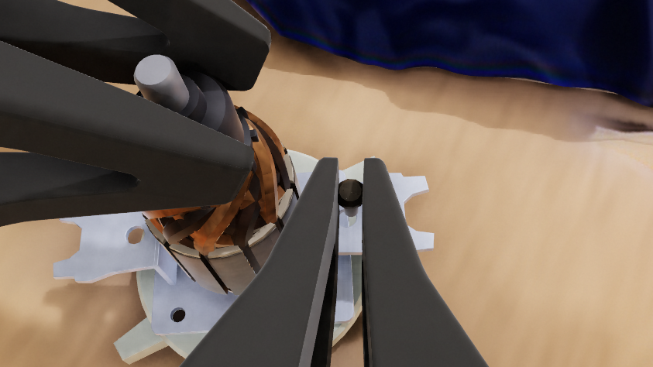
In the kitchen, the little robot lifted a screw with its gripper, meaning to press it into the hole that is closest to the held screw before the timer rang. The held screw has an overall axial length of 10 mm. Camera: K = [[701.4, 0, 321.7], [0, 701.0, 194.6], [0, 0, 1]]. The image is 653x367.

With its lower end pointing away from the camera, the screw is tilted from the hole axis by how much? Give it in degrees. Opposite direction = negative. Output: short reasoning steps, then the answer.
Lower end at (351, 211)
10 mm back along its center line: (350, 190)
If it were straight, that would be at (347, 187)
The difference has a component of 3.4 px toward the camera
At about 5.05 px/mm, that's 3.4 / 5.05 = 0.7 mm
Its upper end leans asin(0.7 / 10) = 4° that way, so its lower end points away from the camera
Final answer: 4

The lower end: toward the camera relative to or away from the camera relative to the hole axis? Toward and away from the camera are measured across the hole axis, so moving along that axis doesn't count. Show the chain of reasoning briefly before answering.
Lower end at (351, 211), hole at (346, 217)
Gap along the axis ≈ 12.8 mm
Pushed straight in, it lands at (355, 236)
Its miss has a component of 20.5 px toward the camera
Scale that way ≈ 4.42 px/mm
Offset = 20.5 / 4.42 = 4.6 mm
Final answer: toward

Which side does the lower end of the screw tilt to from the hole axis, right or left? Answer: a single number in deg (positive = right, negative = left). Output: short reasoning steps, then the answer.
Lower end at (351, 211)
10 mm back along its center line: (350, 190)
If it were straight, that would be at (347, 187)
The difference has a component of 2.7 px right
At about 5.65 px/mm, that's 2.7 / 5.65 = 0.5 mm
Its upper end leans asin(0.5 / 10) = 3° that way, so its lower end points left
Final answer: -3

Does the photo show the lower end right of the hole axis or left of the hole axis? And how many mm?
right, 1.2 mm

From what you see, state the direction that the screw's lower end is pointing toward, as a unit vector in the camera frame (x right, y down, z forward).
[0.06, 0.38, 0.92]

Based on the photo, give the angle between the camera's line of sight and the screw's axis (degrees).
21°

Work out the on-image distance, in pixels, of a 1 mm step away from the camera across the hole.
4.4
